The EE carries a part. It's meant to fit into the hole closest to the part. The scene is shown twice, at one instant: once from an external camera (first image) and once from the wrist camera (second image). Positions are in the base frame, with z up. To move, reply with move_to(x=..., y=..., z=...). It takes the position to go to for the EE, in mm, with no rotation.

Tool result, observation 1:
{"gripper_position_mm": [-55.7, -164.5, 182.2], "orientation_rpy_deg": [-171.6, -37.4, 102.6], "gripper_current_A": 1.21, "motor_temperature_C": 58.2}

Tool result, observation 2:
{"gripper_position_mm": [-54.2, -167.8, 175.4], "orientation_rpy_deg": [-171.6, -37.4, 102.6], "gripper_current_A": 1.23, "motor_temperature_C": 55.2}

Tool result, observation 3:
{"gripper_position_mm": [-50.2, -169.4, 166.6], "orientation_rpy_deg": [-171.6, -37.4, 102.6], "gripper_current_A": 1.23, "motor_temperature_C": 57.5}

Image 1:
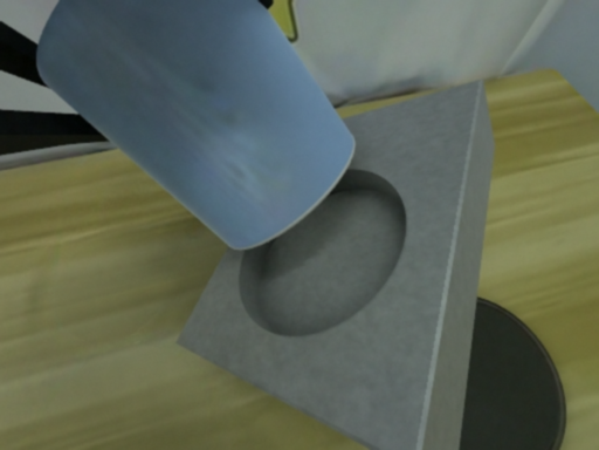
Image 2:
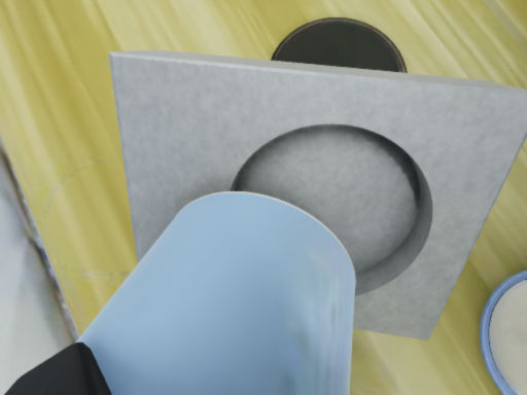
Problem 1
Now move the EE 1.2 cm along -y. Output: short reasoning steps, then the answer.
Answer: Now at [-50.2, -169.4, 166.6]
Move by [0.0, -12.0, 0.0]
x: -50.2 + 0.0 = -50.2
y: -169.4 - 12.0 = -181.4
z: 166.6 + 0.0 = 166.6
Answer: move_to(x=-50.2, y=-181.4, z=166.6)
